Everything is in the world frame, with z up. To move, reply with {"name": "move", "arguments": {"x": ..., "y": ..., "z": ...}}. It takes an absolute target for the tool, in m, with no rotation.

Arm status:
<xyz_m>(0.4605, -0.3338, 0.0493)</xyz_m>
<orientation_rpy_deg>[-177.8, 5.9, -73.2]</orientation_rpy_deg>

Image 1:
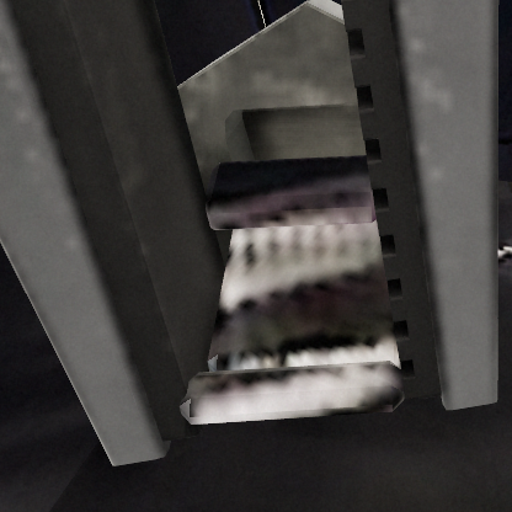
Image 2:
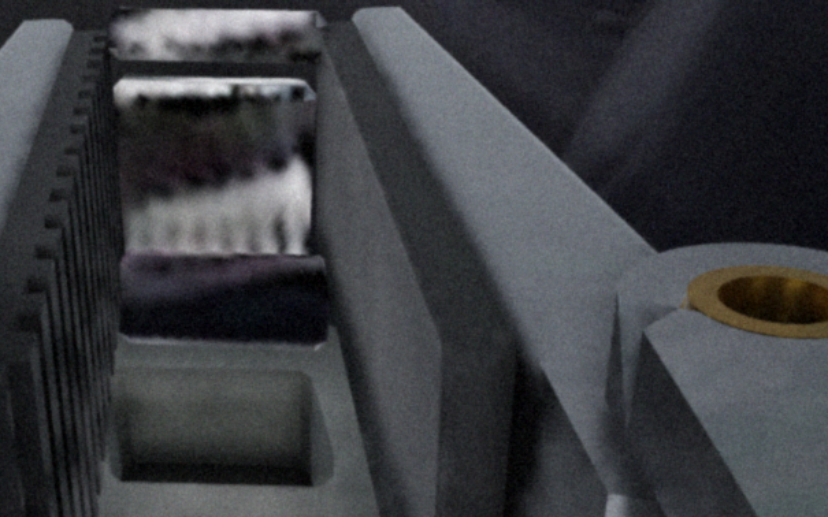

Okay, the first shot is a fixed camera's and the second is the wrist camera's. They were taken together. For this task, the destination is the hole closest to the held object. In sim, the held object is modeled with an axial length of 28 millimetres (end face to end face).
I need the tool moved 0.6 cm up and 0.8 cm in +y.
{"name": "move", "arguments": {"x": 0.4605, "y": -0.3258, "z": 0.0553}}
